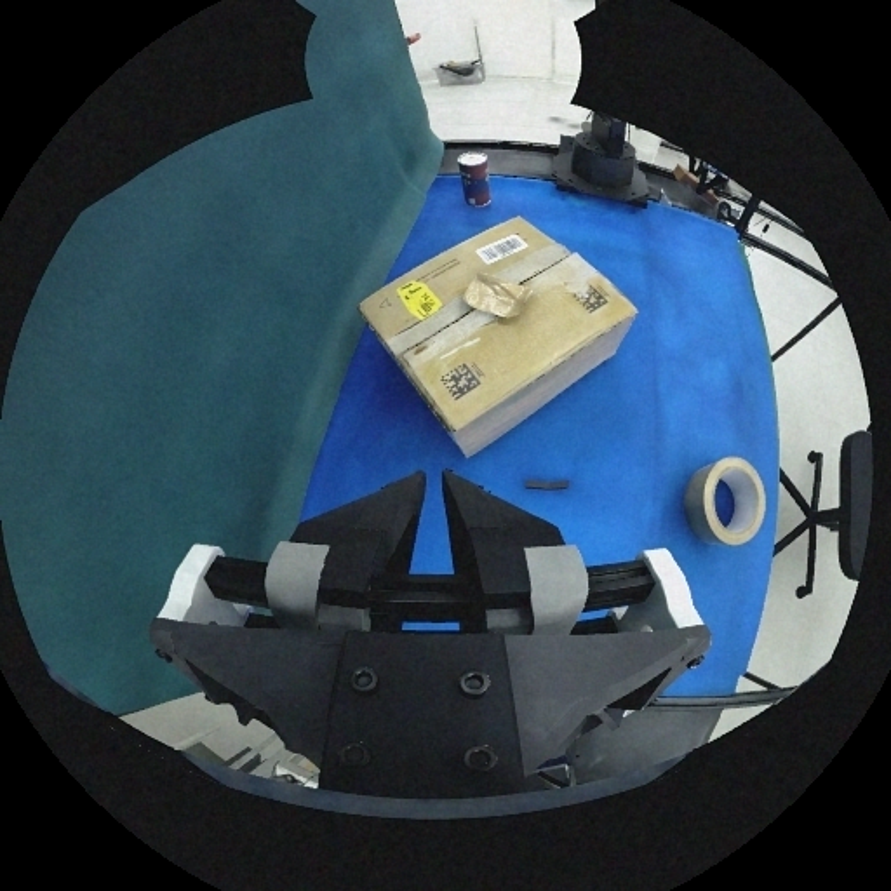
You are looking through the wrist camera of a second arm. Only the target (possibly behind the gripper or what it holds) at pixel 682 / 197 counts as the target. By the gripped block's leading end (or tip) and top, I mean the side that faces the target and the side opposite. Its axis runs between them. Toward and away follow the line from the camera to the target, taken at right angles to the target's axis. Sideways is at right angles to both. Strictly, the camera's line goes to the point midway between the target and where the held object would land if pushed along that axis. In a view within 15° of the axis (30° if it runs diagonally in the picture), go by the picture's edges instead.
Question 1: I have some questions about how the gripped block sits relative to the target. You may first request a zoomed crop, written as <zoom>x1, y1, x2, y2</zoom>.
<zoom>580, 110, 760, 290</zoom>
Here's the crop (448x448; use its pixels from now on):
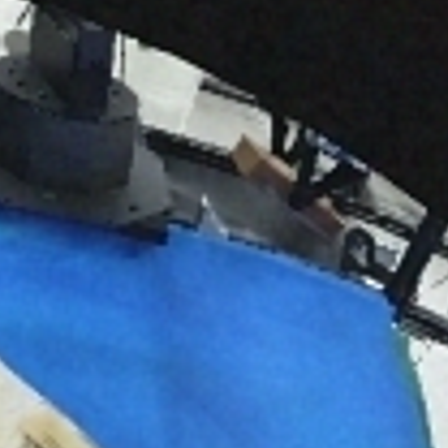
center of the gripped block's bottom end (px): [280, 199]
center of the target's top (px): [254, 217]
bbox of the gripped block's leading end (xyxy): [229, 154, 329, 246]
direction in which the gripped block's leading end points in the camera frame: [-0.22, 0.29, 0.93]
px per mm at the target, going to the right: 1.1
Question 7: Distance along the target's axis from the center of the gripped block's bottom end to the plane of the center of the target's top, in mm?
Can't tell exactly at this size: about 15 to 108 mm. A closer look would settle it.
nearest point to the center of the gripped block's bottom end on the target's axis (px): [264, 190]
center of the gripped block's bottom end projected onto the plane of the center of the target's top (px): [269, 226]
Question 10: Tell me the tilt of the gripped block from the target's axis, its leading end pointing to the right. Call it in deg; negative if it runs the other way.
-16
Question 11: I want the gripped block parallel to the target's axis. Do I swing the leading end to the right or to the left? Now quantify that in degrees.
right, 16°
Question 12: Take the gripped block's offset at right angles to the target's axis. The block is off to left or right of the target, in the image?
Right
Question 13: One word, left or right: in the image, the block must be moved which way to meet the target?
left
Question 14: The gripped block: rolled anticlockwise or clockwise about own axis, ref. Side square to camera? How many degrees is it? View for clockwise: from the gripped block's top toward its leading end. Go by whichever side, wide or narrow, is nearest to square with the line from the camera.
anticlockwise, 27°
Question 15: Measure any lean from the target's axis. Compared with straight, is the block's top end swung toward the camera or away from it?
The top end is swung away from the camera.
